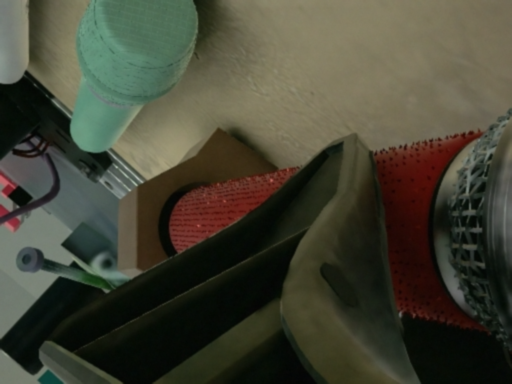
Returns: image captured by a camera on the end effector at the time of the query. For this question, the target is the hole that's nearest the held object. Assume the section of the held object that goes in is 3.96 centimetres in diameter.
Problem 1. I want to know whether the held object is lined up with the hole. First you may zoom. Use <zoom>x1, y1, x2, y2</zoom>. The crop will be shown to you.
<zoom>110, 170, 290, 350</zoom>
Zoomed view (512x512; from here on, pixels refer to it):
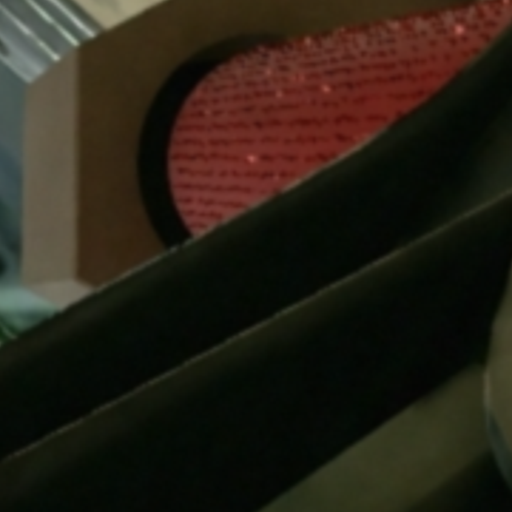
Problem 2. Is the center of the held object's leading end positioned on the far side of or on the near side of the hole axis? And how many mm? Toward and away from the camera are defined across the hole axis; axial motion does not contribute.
0.8 mm to the far side
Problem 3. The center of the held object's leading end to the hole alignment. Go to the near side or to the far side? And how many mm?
0.8 mm to the near side
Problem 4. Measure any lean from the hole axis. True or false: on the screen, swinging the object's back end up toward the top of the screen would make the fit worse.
False
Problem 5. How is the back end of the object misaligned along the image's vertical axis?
Tilted down
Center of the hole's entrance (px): (269, 164)
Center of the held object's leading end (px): (277, 161)
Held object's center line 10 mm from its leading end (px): (296, 161)
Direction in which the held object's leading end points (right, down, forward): [-0.38, 0.05, 0.92]
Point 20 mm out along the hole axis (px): (307, 153)
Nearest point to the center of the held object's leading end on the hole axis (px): (273, 163)
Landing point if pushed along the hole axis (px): (273, 162)
